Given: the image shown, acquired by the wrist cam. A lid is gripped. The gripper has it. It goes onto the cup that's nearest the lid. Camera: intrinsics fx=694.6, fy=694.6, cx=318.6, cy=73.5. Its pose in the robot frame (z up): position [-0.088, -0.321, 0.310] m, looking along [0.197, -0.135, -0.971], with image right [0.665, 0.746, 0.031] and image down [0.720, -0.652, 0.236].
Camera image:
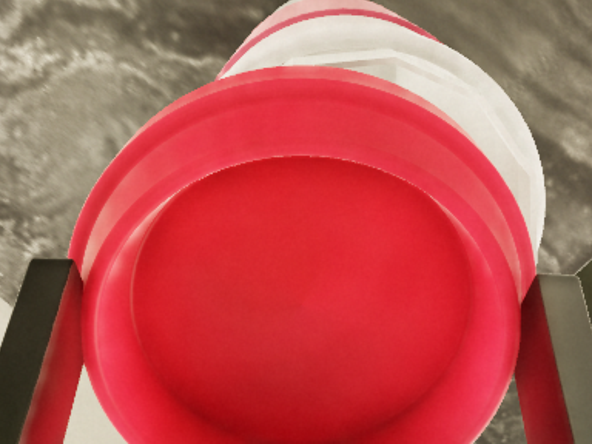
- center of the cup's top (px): [358, 236]
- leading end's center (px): [302, 272]
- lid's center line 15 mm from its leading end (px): [301, 317]
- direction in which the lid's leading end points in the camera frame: [-0.01, -0.28, 0.96]
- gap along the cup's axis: 8.9 mm
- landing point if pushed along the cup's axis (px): [302, 252]
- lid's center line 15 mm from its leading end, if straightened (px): [303, 314]
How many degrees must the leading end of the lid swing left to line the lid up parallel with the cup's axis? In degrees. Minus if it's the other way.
1
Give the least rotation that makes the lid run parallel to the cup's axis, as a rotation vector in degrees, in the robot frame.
[-2, -1, 0]
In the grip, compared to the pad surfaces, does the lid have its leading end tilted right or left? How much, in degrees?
0°
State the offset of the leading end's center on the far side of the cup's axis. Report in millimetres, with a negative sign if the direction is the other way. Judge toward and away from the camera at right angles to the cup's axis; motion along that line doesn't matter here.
2.5
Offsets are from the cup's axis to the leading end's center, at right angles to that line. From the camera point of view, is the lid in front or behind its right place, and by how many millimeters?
Behind, 2.5 mm
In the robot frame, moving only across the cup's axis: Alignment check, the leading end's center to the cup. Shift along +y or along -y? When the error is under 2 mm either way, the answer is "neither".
+y
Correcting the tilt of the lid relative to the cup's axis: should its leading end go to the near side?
no
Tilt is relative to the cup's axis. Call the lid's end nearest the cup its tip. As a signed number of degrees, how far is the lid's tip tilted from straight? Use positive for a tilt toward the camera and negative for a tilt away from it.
+2°
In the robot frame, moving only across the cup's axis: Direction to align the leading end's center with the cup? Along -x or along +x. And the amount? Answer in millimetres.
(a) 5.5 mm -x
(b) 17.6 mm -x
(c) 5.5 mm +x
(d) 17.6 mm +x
c
